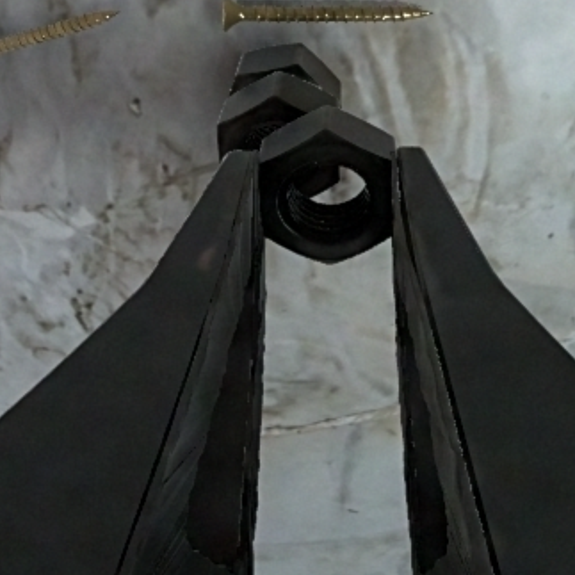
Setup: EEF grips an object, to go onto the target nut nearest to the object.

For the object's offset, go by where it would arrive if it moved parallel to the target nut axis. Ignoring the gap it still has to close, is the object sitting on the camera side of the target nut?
Yes
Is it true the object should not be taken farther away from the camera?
No
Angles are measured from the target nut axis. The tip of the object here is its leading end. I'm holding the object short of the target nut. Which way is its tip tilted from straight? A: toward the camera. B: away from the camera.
B
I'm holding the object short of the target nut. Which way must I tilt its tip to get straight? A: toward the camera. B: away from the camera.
A
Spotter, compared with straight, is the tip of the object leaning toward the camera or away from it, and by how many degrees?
Away from the camera, 7°
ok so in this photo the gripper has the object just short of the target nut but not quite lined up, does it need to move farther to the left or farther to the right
farther to the left
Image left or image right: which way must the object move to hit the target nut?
Image left
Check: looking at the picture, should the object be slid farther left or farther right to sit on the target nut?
Farther left
